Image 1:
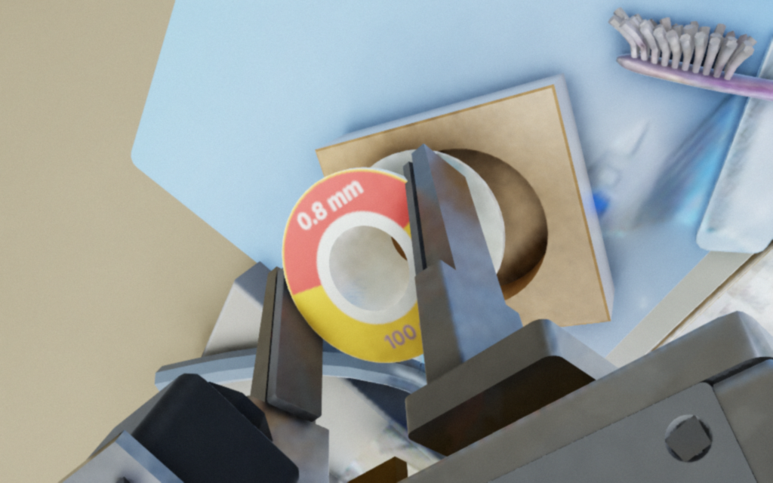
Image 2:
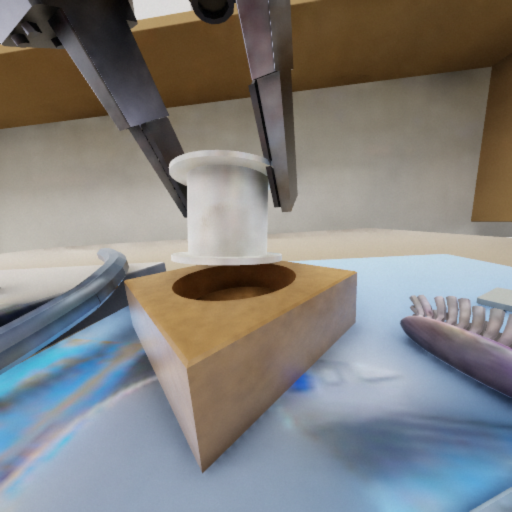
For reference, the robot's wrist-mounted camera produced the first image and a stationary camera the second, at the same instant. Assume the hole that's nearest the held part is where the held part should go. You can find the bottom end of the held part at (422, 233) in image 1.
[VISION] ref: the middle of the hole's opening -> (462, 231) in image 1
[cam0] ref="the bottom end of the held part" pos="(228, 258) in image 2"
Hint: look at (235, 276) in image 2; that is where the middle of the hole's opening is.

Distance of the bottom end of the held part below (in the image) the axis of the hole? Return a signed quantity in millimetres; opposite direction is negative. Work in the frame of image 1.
-0.2

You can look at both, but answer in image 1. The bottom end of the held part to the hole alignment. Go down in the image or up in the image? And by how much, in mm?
0.2 mm down

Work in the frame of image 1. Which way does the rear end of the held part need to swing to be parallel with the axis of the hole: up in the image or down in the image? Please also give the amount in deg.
6 degrees down

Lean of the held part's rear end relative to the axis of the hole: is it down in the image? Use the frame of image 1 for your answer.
no

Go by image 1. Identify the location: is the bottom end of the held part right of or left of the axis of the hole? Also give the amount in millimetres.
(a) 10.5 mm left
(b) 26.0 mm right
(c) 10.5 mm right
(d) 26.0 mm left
a
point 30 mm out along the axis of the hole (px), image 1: (433, 270)
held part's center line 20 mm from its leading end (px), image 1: (396, 250)
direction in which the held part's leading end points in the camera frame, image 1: [0.40, -0.24, 0.88]
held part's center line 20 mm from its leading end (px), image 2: (228, 215)
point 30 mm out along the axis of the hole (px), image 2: (229, 204)
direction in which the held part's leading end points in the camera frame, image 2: [-0.01, 1.00, 0.08]
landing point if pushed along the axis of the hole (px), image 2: (229, 271)
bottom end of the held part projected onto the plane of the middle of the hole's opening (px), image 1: (428, 226)

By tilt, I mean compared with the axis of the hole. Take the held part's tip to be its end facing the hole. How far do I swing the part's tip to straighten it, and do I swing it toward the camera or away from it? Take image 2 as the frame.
5°, away from the camera
